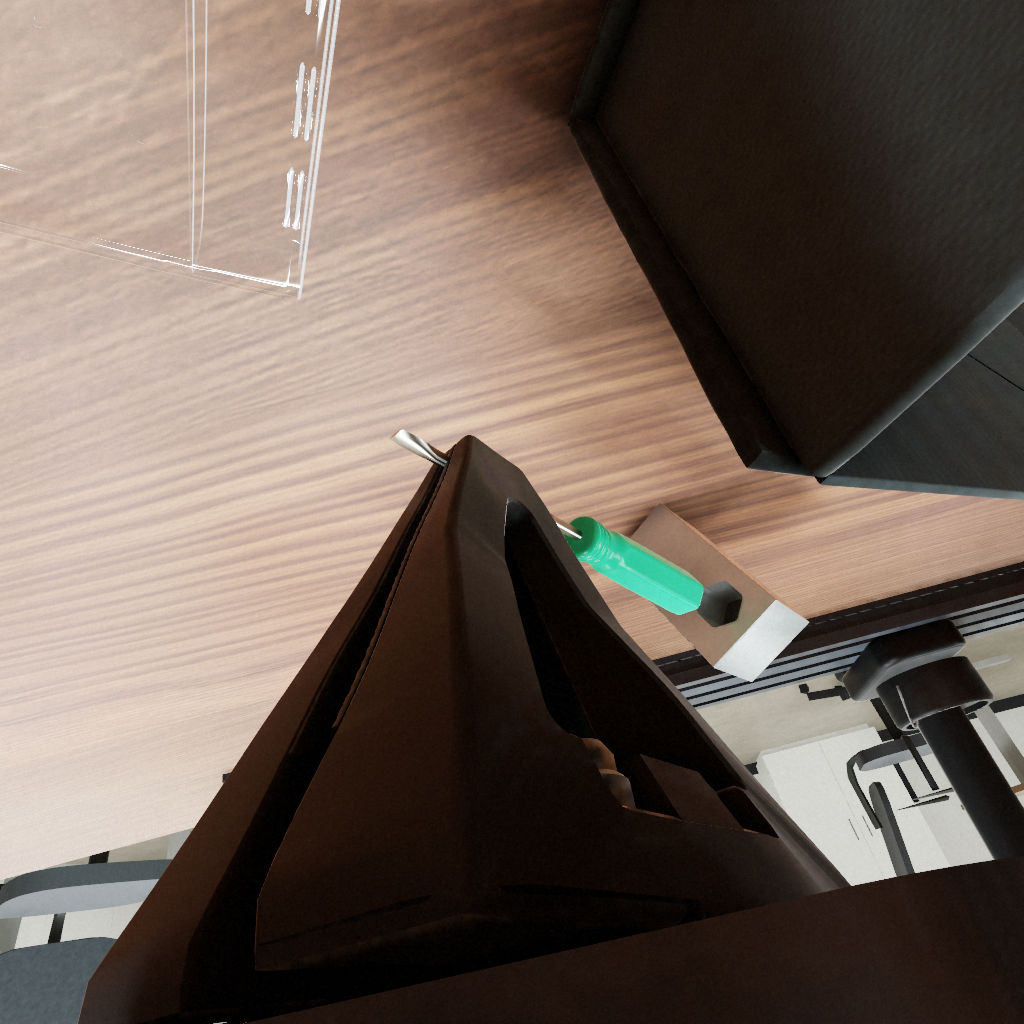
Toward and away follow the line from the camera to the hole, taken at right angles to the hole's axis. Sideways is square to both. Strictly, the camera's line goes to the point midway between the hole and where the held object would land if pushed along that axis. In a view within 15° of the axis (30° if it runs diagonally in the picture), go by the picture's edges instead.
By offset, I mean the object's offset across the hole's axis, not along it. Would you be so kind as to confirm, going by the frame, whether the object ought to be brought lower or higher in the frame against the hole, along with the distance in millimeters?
Higher, 2.4 mm
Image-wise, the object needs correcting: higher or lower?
Higher
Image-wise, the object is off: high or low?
Low
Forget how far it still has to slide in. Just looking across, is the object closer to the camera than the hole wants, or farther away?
closer
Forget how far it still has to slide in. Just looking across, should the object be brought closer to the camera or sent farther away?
farther away
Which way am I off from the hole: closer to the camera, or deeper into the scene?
Closer to the camera.
